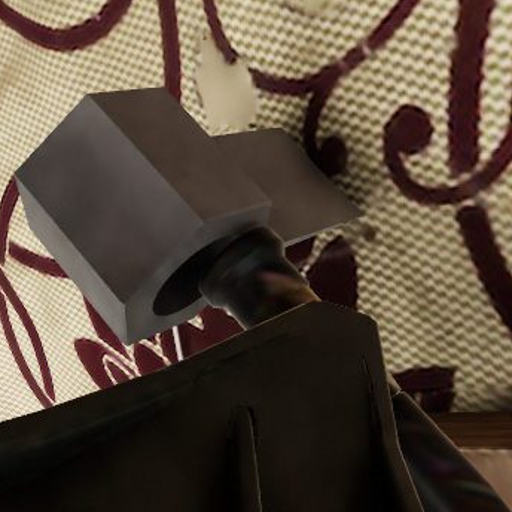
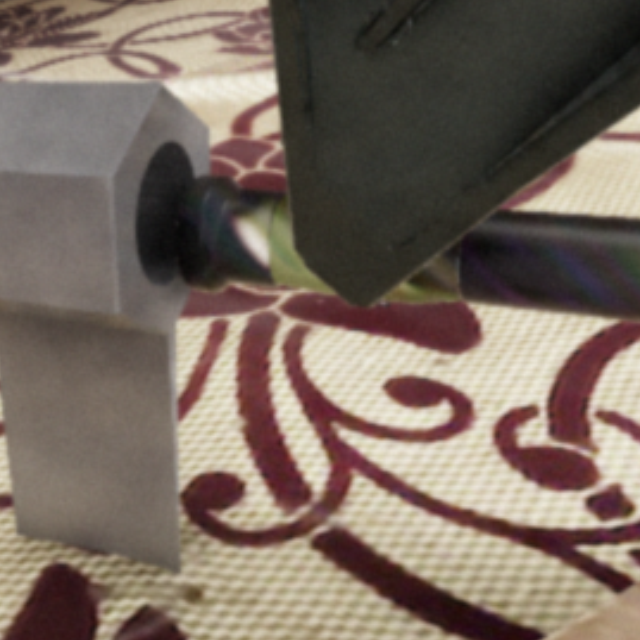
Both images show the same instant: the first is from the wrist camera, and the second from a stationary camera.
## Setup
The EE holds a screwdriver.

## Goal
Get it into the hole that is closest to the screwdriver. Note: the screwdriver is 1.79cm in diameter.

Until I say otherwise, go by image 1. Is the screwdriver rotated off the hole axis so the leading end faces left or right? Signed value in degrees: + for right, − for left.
0
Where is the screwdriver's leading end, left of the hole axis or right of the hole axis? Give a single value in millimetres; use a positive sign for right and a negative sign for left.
7.1
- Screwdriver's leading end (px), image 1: (233, 258)
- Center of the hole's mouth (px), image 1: (198, 276)
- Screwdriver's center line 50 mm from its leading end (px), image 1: (424, 468)
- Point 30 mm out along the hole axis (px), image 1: (304, 397)
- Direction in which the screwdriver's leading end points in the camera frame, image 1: [-0.64, -0.72, 0.28]
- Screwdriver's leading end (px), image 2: (197, 232)
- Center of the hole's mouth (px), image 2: (167, 214)
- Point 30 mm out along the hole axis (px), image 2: (376, 230)
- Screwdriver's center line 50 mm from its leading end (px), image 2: (568, 264)
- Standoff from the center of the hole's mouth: 2.2 mm
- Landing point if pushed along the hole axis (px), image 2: (184, 231)
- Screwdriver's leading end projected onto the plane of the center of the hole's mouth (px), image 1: (226, 250)
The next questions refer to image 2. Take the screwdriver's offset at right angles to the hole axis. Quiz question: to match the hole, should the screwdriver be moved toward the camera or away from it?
Toward it
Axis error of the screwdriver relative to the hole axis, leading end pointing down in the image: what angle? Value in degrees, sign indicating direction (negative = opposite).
0
